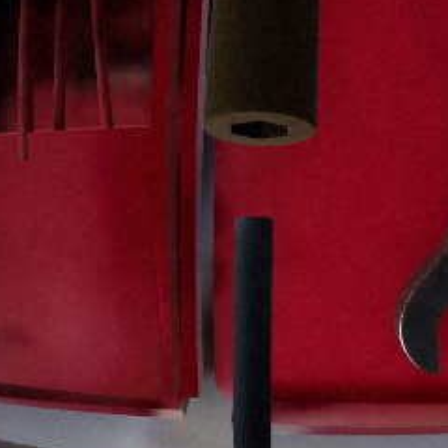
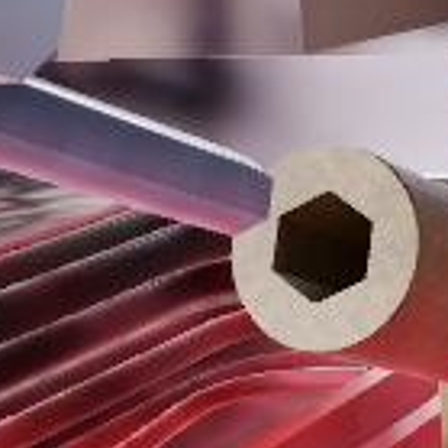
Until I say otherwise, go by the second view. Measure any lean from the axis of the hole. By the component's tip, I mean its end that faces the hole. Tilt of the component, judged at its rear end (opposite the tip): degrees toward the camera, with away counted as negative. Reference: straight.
2°
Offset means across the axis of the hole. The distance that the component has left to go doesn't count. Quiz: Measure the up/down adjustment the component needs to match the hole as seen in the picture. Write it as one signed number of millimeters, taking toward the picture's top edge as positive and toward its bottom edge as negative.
-1.7 mm
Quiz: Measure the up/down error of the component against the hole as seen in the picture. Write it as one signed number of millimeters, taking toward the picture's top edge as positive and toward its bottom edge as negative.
+1.7 mm
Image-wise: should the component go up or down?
Down
